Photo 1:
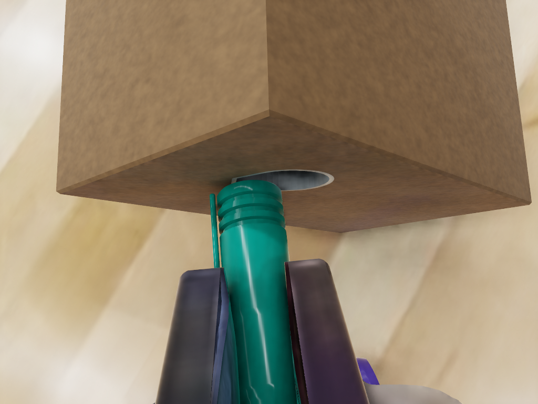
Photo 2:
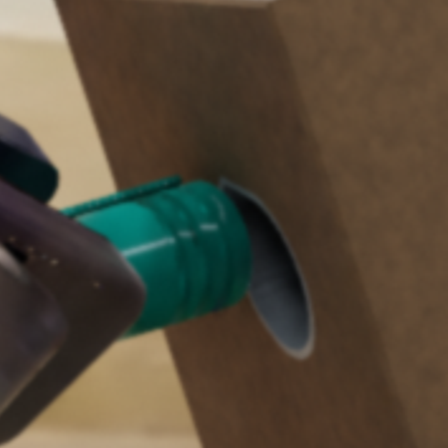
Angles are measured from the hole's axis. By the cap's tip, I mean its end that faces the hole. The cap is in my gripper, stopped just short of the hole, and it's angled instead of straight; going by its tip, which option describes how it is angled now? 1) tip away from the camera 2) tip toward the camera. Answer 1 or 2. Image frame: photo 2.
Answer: 1
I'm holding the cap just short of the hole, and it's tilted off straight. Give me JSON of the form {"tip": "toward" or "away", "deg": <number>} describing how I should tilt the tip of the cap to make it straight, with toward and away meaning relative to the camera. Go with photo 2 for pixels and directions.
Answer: {"tip": "toward", "deg": 13}
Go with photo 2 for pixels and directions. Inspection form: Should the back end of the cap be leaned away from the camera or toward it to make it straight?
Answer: The back end should be leaned 13° away from the camera.
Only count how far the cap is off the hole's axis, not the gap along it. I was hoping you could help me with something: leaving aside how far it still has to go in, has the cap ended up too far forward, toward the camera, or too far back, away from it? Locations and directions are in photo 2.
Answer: back
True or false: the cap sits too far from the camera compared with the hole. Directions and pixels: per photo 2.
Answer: True
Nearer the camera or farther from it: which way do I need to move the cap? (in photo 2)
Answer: Nearer the camera.
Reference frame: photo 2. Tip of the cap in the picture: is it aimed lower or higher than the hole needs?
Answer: lower
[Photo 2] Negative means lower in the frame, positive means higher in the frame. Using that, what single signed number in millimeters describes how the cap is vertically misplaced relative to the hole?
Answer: +4.2 mm
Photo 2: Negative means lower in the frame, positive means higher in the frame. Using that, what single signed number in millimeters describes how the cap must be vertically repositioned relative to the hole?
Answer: -4.2 mm
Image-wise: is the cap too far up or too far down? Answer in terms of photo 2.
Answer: Too far up
